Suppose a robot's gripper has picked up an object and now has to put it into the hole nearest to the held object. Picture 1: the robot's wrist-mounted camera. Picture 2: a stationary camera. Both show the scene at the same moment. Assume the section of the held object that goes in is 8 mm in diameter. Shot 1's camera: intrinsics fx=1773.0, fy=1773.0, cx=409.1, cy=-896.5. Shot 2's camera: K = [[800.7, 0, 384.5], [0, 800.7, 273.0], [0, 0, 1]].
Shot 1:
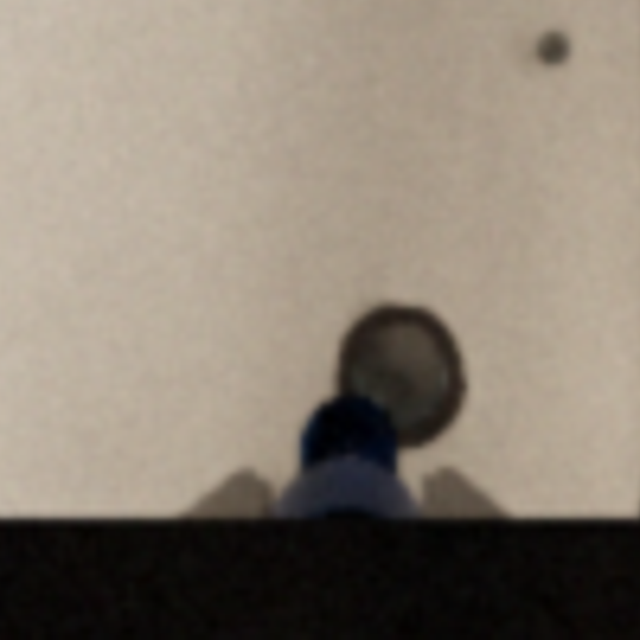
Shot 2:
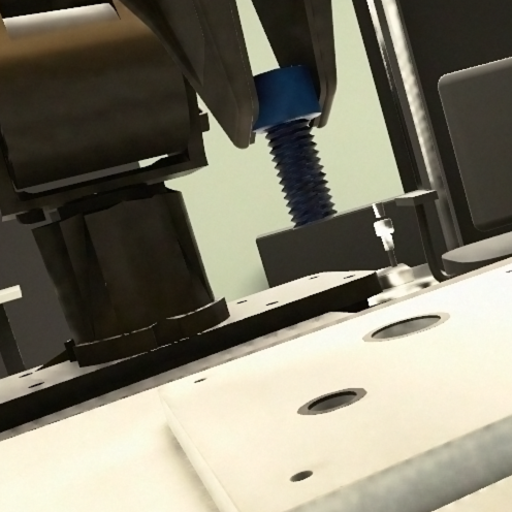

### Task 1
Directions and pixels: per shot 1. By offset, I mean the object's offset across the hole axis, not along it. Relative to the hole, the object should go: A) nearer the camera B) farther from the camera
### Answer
B
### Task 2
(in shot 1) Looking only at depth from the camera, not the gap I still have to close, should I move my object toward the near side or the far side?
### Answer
Toward the far side.
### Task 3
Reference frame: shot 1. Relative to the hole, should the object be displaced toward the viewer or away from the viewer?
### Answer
Away from the viewer
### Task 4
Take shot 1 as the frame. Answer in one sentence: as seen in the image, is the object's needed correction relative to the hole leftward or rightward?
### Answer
Its needed correction is rightward.
